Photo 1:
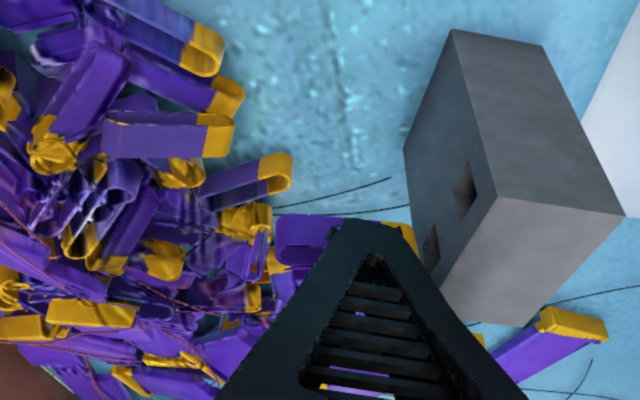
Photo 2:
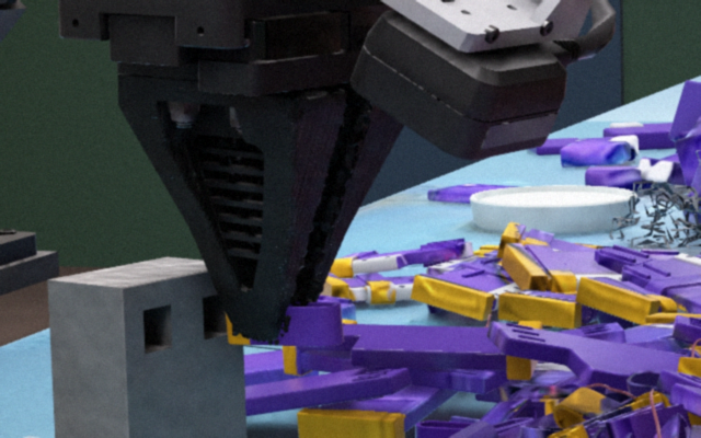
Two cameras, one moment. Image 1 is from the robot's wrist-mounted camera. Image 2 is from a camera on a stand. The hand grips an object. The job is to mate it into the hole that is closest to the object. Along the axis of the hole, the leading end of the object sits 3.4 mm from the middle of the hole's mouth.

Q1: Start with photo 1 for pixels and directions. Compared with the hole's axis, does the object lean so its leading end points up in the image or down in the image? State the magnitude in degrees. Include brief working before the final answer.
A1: Leading end at [416, 249]
30 mm back along its center line: [312, 241]
If it were straight, that would be at [312, 235]
The difference has a component of 5.8 px down in the image
At about 3.64 px/mm, that's 5.8 / 3.64 = 1.6 mm
Its rear end leans asin(1.6 / 30) = 3° that way, so its leading end points up in the image
Final answer: Up, 3°
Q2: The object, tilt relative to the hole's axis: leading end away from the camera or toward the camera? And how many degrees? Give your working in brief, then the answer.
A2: If it were straight, the object would be seen about 72° from end-on
It's seen about 69° from end-on
Its rear end leans 72 - 69 = 3° toward the camera, so its leading end points away from the camera
Final answer: Away, 3°
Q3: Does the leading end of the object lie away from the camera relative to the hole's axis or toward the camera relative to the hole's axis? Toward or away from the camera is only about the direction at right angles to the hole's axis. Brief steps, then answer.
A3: Photo 1: leading end at [416, 249], hole at [431, 251]
Photo 2: leading end at [230, 322], hole at [216, 316]
Let g be the gap along the axis, d the offset away from photo 1's camera, and s the offset downward in photo 1
s ≈ 0.0 mm
In photo 1 it looks 4.2 mm out along the axis: 0.94 g + 0.33 d = 4.2
In photo 2 it looks 1.3 mm across the axis (down is positive): 0.44 d - 0.9 s = 1.3
Solving: g = 3.4 mm, d = 3.0 mm
Final answer: Away
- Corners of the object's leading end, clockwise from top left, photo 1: [416, 227], [423, 258], [415, 272], [409, 242]
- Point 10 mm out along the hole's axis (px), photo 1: [396, 246]
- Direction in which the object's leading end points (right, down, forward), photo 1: [0.98, 0.09, 0.17]
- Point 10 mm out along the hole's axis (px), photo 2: [242, 319]
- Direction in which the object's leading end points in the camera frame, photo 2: [-0.77, 0.01, 0.64]
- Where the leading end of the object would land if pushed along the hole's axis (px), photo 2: [222, 321]
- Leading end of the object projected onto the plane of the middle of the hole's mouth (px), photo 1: [427, 251]
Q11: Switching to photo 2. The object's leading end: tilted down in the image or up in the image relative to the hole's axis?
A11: Down
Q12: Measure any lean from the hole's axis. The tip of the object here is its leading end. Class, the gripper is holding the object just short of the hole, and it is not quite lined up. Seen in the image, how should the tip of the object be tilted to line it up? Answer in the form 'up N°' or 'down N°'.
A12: up 4°
